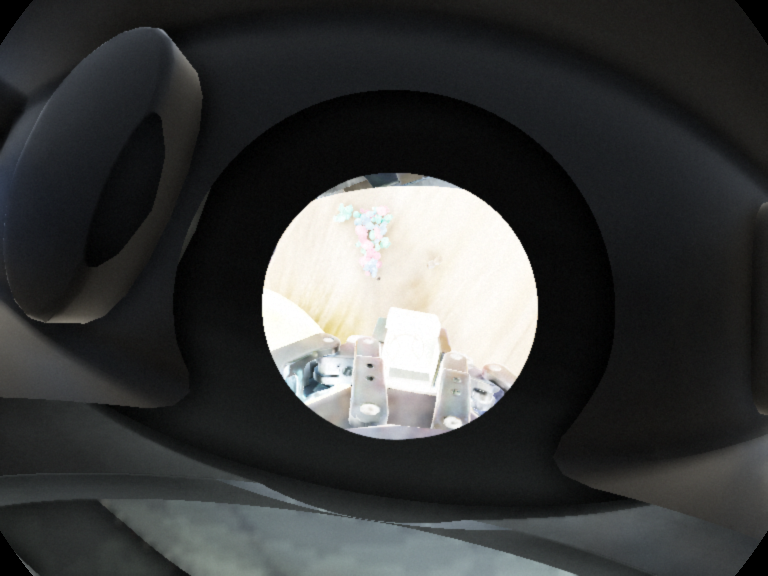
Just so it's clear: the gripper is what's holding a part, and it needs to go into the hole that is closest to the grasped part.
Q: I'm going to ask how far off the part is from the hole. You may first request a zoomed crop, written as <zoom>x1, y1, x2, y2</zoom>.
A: <zoom>330, 270, 470, 410</zoom>
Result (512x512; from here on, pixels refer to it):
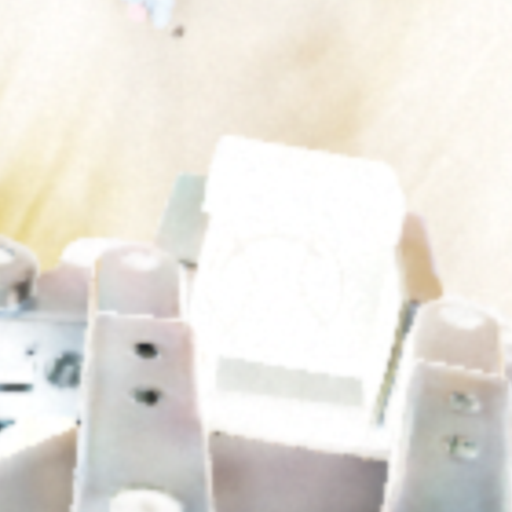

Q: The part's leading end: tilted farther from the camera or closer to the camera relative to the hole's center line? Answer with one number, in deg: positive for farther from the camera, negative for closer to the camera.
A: +3

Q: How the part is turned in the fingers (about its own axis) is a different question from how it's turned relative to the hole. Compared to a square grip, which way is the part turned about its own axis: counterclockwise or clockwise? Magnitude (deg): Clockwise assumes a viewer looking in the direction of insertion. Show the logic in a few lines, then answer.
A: Across its leading end, its midline runs from (187,319) to (363,349)
Square in the fingers, that would run from (186,319) to (363,349)
So it's rolled about 1° clockwise
So: 1 degree clockwise

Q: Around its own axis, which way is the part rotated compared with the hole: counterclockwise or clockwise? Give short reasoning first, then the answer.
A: Across its leading end, its midline runs from (187,319) to (363,349)
Matched to the hole, that would run from (188,317) to (363,352)
So it's rolled about 5° counterclockwise
So: Counterclockwise

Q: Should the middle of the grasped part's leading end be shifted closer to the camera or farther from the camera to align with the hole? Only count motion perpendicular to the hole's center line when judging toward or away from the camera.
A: Farther
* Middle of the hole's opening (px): (298,369)
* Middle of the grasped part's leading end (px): (275,335)
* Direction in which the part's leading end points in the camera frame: [-0.16, 0.98, 0.12]
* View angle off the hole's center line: 72 degrees
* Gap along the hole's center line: 7.8 mm
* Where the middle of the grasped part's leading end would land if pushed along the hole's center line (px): (270,378)
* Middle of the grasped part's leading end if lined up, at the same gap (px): (303,326)
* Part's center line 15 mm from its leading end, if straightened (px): (284,249)
